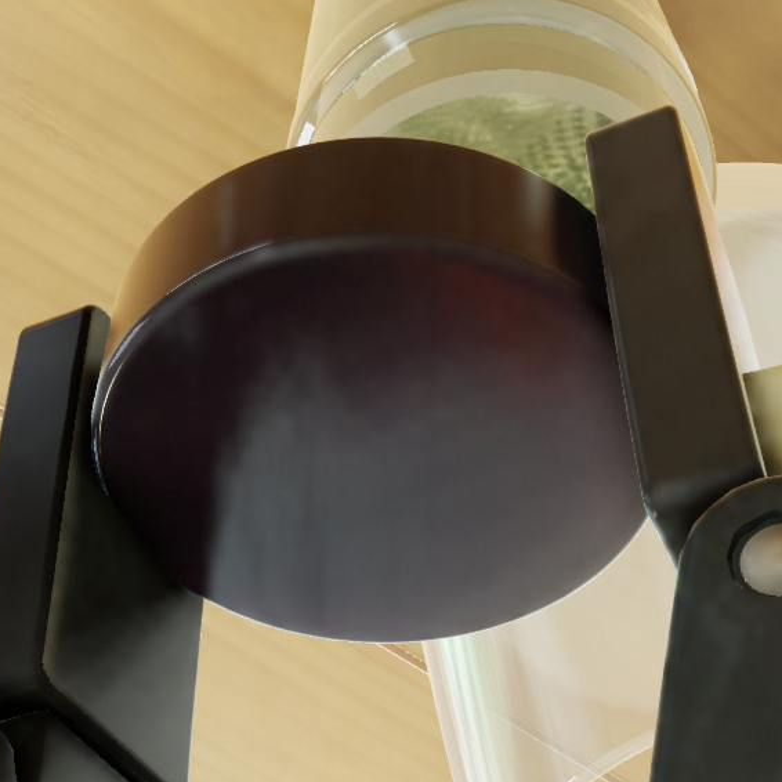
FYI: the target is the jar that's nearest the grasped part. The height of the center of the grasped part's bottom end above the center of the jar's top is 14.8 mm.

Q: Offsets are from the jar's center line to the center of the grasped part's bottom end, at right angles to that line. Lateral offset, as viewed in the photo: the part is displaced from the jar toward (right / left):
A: Left
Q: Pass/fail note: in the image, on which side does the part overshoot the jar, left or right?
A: Left
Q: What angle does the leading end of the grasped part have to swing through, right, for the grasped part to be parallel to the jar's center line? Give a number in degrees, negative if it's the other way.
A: 0.7
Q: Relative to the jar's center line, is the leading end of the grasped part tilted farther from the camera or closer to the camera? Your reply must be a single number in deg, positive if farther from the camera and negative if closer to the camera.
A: -7.5
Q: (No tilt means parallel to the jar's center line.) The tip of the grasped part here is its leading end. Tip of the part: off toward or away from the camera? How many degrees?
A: Toward, 7.5°
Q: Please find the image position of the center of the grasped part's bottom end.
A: x=381, y=363
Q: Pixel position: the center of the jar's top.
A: x=502, y=272
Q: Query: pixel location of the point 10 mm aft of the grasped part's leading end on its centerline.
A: x=380, y=450
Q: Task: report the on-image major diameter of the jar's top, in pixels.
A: 434
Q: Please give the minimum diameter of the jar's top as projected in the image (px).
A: 370
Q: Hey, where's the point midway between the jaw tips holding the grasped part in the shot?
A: x=373, y=287
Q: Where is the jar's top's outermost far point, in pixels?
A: x=499, y=444
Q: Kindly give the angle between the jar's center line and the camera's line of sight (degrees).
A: 30.8
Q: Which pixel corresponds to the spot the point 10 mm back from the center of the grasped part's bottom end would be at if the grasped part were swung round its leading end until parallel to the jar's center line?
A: x=377, y=437
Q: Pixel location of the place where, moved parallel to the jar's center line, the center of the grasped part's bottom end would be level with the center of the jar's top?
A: x=386, y=271
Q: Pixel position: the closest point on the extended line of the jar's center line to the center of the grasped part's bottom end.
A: x=508, y=365
